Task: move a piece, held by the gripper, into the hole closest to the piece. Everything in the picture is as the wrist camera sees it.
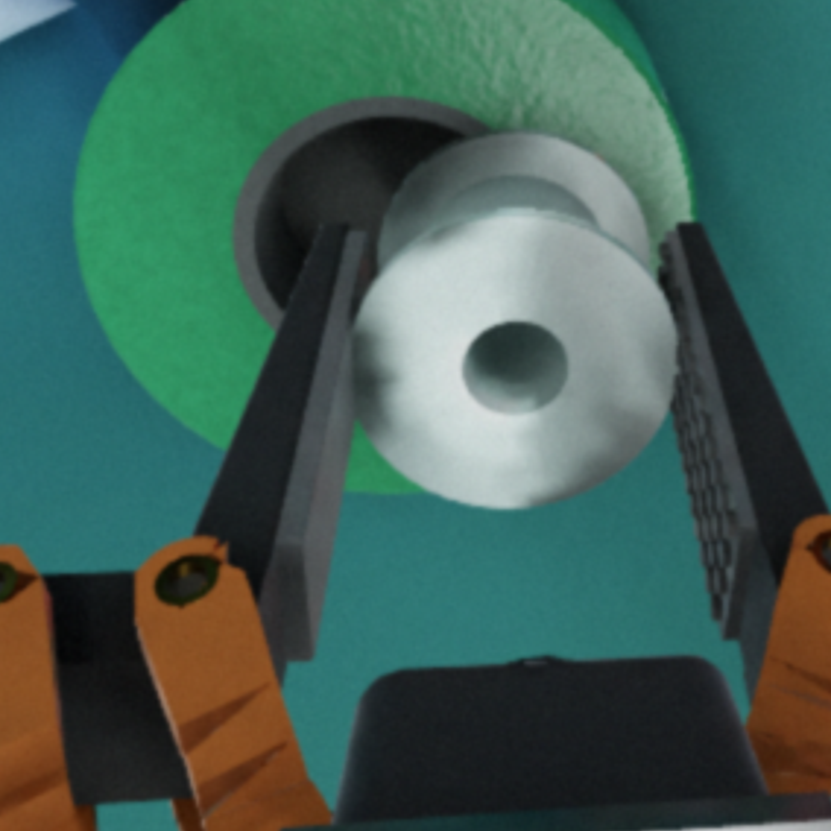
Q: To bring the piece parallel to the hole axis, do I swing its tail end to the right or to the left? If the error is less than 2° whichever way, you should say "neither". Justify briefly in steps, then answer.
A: Leading end at [515, 253]
30 mm back along its center line: [515, 335]
If it were straight, that would be at [515, 342]
The difference has a component of 0.7 px to the left
At about 6.27 px/mm, that's 0.7 / 6.27 = 0.1 mm
Its tail end leans asin(0.1 / 30) = 0° that way
=> neither
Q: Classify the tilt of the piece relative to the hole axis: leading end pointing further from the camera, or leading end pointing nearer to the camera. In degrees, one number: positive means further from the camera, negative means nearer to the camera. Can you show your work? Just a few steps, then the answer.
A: If it were straight, the piece would be seen about 28° from end-on
It's seen about 26° from end-on
Its tail end leans 28 - 26 = 2° nearer to the camera, so its leading end points further from the camera
=> +2
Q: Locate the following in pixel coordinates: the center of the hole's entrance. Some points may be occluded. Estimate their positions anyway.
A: [395, 244]
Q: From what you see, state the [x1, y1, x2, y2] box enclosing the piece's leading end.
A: [380, 127, 647, 370]
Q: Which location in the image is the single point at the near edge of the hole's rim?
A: [407, 117]
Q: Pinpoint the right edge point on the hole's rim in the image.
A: [531, 256]
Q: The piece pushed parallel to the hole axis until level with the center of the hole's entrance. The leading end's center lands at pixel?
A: [515, 246]
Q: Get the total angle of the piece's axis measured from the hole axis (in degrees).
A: 2°
